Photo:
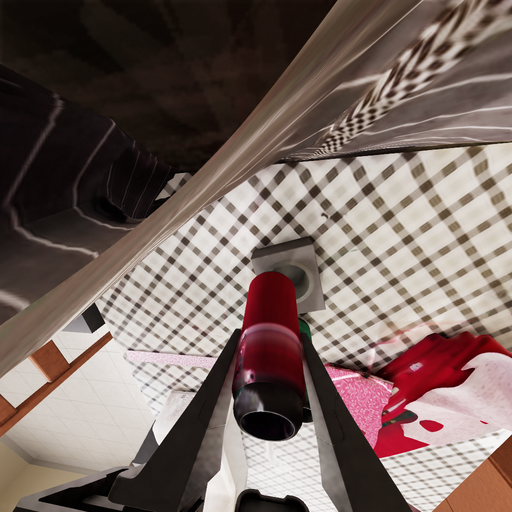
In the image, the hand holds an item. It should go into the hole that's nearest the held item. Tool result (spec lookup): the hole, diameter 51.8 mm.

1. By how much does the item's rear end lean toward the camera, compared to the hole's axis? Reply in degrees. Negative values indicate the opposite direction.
-1

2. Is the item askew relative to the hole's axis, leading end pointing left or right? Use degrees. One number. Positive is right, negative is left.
0

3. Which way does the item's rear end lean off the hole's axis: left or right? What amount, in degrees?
0 degrees

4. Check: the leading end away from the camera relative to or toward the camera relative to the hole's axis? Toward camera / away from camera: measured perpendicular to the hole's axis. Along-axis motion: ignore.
toward

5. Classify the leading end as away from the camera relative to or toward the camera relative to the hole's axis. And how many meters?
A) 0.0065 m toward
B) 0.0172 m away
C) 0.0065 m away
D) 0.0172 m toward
A
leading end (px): [271, 288]
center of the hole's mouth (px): [287, 283]
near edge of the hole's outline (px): [287, 264]
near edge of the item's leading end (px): [270, 270]
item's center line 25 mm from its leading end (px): [271, 302]
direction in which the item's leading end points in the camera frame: [0.11, -0.37, 0.92]
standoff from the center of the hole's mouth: 0.0197 m
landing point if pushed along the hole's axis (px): [272, 279]
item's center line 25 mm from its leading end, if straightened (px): [271, 302]
